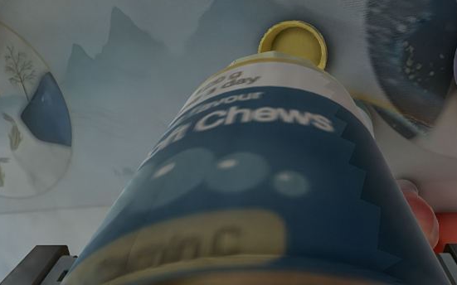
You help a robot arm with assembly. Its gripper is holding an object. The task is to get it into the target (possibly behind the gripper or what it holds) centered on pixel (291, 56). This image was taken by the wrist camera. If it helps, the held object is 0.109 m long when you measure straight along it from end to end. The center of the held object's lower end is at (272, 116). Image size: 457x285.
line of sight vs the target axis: 15 degrees
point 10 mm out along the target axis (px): (289, 58)

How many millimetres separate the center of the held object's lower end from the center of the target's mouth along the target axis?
Hard to tell from nearly end-on: roughly 134 to 163 mm. A look from the side would help.
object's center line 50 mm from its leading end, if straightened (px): (221, 187)
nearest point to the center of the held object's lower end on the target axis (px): (221, 119)
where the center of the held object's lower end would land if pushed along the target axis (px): (316, 53)

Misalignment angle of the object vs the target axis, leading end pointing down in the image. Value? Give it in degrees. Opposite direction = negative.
-6

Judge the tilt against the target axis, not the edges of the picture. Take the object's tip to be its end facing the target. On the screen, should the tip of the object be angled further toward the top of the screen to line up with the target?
No

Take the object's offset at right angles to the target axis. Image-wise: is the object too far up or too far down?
Too far up

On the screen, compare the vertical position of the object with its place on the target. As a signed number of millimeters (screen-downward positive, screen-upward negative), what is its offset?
-3.1 mm

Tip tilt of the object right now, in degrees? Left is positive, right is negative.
+13°

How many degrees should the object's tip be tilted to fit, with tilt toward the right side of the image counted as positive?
13°

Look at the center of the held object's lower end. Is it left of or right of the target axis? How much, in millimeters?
right, 21.8 mm

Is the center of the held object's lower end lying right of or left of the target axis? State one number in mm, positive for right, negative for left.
21.8
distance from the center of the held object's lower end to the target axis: 22.0 mm
